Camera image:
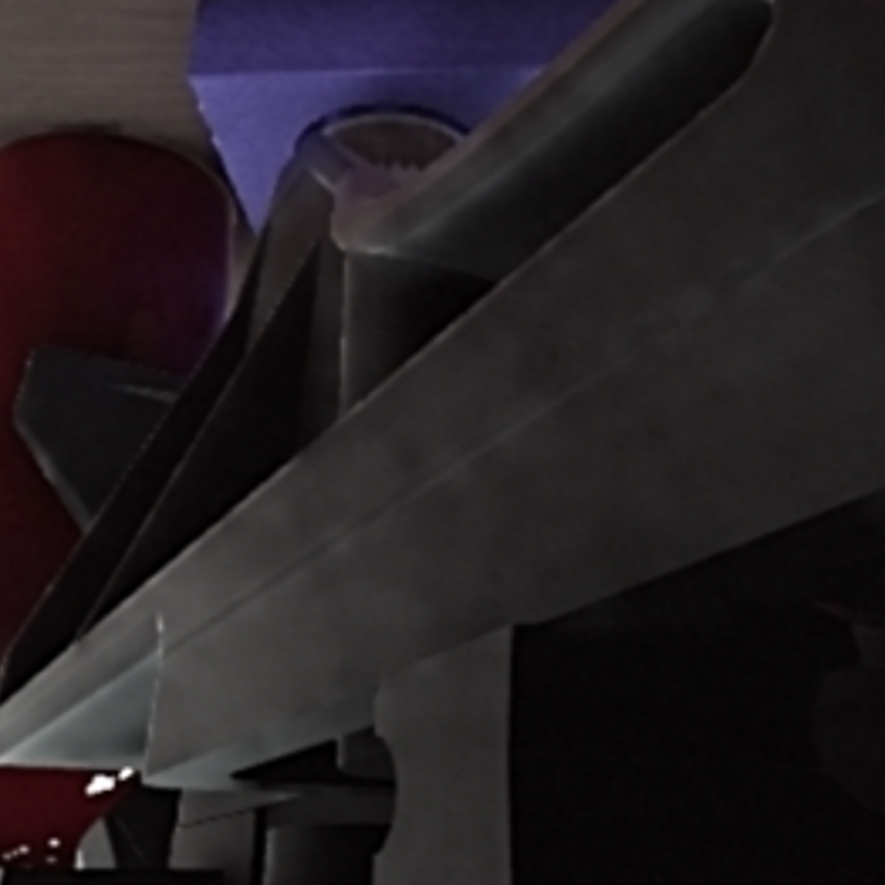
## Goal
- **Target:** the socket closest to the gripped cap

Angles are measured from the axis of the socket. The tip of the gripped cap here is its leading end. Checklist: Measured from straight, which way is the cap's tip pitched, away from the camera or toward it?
The tip is pitched 8° away from the camera.

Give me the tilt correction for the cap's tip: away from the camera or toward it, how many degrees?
Toward the camera, 8°
